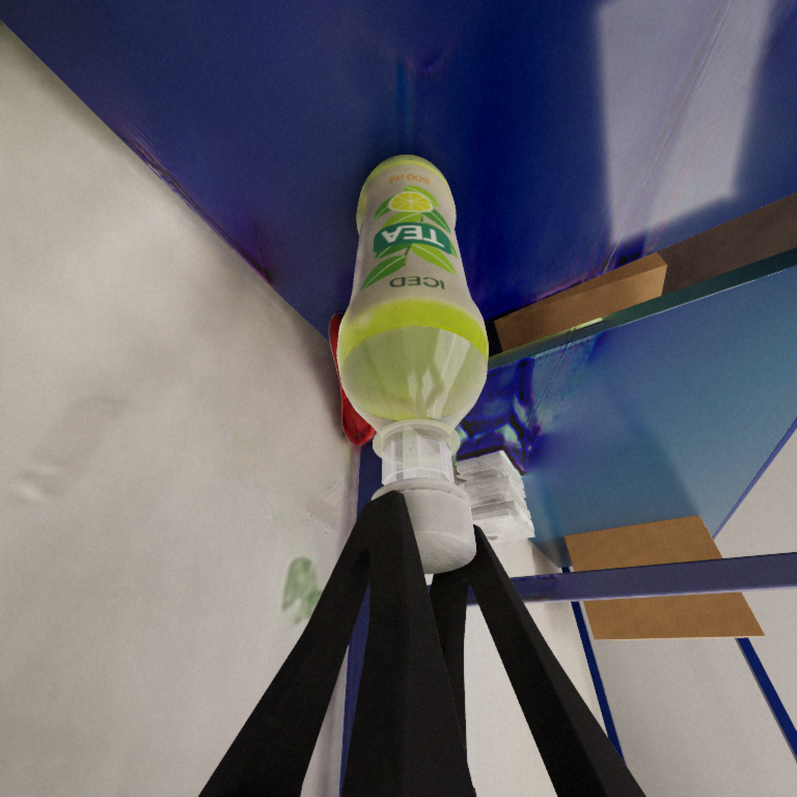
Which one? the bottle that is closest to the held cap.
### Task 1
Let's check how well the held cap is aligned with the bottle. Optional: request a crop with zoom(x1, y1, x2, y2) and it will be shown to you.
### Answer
zoom(330, 400, 530, 600)
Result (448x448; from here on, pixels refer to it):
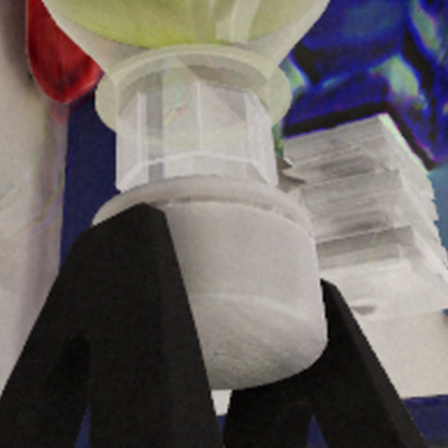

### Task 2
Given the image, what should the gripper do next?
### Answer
Tilt the held cap's rear end 9 deg away from the viewer, pivoting on its leading end. Move the held cap 4.8 mm away from the viewer. Then guide it straight on.

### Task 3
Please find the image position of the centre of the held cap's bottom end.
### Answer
(200, 235)

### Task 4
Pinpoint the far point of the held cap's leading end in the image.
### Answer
(203, 284)

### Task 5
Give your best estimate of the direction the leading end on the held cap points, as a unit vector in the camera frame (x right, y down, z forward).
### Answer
[0.01, -0.70, 0.72]

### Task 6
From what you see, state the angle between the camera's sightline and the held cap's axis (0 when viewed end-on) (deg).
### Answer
62

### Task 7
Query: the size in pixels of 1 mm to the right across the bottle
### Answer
6.5

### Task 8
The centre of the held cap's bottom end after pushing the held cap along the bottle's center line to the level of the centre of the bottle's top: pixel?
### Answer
(197, 173)

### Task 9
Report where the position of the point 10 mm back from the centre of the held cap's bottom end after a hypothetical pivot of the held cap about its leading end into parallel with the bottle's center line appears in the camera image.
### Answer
(204, 309)
